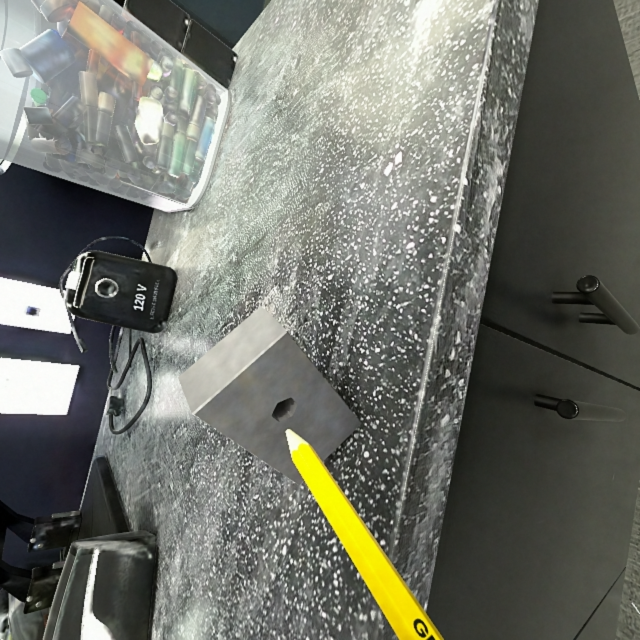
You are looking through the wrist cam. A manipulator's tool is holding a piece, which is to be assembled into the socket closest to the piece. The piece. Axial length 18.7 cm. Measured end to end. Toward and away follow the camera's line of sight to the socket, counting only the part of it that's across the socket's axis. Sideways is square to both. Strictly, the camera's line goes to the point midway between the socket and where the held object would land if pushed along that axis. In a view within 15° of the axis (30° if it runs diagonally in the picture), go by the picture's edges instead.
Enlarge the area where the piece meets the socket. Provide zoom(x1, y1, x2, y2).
zoom(220, 360, 360, 500)
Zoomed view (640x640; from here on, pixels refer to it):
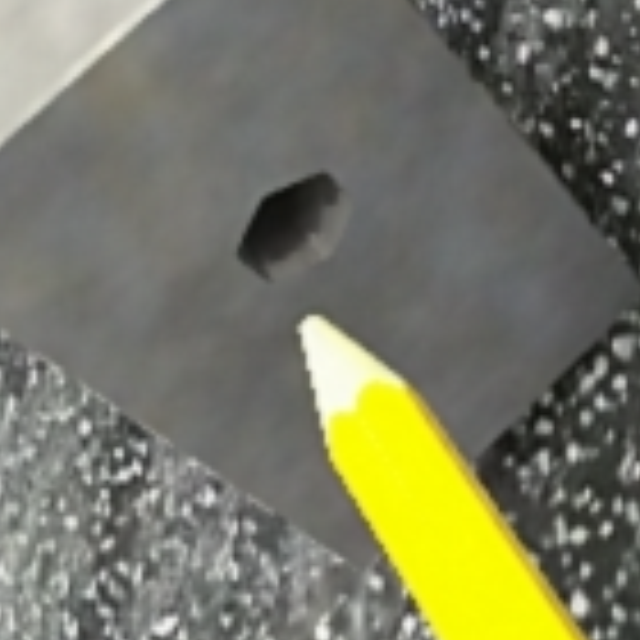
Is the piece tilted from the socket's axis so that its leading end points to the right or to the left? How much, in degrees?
1° right
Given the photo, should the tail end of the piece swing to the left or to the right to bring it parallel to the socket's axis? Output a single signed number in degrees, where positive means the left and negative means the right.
-1
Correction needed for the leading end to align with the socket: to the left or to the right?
right
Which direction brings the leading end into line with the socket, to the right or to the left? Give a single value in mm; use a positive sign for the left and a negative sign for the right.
-3.4
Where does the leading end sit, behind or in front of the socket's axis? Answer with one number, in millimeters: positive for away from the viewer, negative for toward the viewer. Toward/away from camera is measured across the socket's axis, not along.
-2.7
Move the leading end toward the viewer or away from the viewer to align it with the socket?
away
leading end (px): [309, 322]
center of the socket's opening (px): [297, 227]
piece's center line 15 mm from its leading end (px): [403, 468]
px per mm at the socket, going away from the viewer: 8.3
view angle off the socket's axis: 48°
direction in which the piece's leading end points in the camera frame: [-0.50, -0.41, 0.76]
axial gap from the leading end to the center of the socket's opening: 10.7 mm
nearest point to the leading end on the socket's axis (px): [359, 312]
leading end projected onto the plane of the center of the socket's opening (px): [249, 235]
